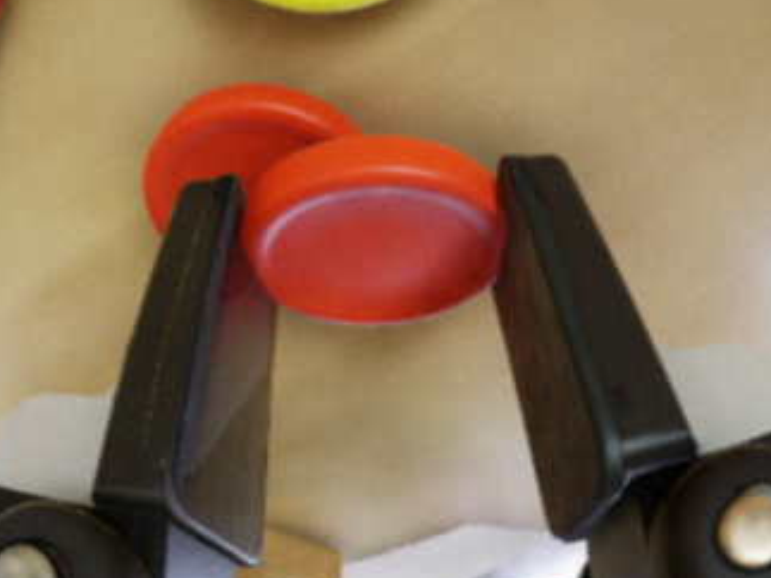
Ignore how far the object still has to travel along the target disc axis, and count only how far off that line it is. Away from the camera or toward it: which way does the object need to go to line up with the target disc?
away

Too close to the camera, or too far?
Too close.

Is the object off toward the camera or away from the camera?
toward the camera

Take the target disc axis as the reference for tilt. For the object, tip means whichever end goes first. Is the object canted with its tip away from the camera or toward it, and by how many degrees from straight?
Tip toward the camera, 11°

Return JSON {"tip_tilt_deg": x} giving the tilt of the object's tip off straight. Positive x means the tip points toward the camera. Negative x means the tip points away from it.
{"tip_tilt_deg": 11}

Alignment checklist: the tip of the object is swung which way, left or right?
left

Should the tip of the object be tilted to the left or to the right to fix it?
The tip should be tilted to the right.

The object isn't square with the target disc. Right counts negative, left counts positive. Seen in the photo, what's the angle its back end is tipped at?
-2°

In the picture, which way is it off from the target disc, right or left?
right

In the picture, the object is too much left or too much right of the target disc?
Too much right

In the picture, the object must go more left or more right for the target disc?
More left
